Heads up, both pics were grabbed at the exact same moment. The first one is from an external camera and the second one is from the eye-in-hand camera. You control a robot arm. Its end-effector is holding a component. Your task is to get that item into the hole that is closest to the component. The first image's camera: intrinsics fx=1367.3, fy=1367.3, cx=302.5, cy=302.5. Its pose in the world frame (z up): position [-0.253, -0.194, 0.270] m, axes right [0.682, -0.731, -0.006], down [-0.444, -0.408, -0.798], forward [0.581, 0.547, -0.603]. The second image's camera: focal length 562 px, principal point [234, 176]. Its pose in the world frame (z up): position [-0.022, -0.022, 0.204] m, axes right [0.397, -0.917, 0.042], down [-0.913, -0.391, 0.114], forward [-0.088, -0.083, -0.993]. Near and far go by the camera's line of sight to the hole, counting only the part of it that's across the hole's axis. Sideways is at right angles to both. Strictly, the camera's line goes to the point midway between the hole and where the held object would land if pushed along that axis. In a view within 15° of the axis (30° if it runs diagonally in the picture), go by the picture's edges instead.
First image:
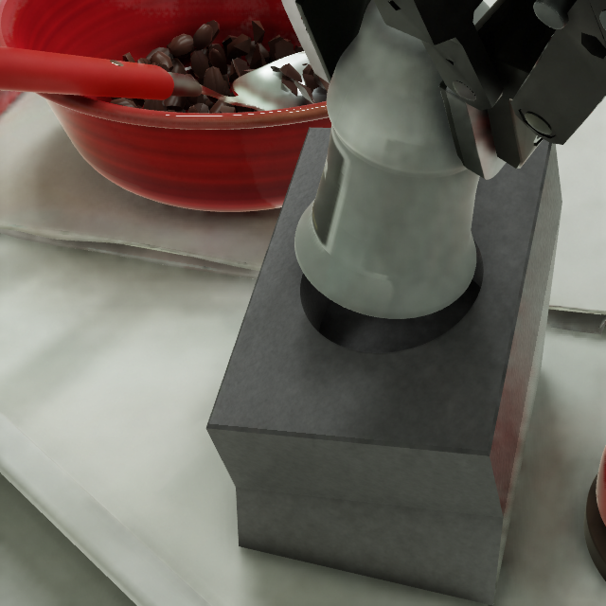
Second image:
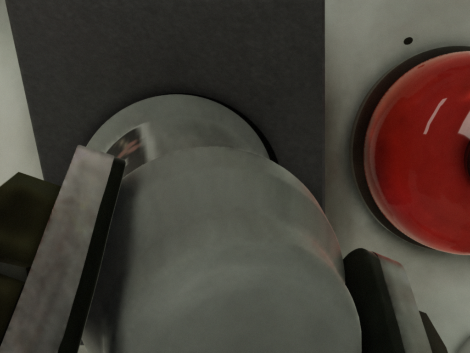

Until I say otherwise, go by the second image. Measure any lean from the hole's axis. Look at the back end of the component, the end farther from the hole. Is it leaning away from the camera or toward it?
Toward it
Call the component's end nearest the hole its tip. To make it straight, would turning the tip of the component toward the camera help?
Yes
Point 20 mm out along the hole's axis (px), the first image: [375, 224]
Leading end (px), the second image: [176, 193]
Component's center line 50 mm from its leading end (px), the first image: [418, 91]
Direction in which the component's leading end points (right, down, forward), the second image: [-0.20, -0.24, 0.95]
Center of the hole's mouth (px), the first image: [390, 277]
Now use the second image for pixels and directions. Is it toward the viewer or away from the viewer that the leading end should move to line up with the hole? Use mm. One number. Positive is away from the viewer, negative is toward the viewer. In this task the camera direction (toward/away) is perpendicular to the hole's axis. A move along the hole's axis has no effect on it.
1.4
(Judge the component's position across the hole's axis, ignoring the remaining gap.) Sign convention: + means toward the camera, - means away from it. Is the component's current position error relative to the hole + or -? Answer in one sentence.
The error is +.
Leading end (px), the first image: [384, 252]
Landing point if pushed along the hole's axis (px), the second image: [182, 180]
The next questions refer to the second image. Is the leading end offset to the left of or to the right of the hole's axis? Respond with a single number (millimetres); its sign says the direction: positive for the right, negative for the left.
-1.4
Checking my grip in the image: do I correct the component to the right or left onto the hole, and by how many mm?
Right, 1.4 mm
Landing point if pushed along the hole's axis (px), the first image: [389, 271]
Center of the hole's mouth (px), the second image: [185, 187]
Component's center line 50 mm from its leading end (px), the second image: [213, 290]
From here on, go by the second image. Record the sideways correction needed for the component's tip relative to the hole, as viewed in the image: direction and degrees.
Right, 11.8°
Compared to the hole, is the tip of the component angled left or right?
Left.
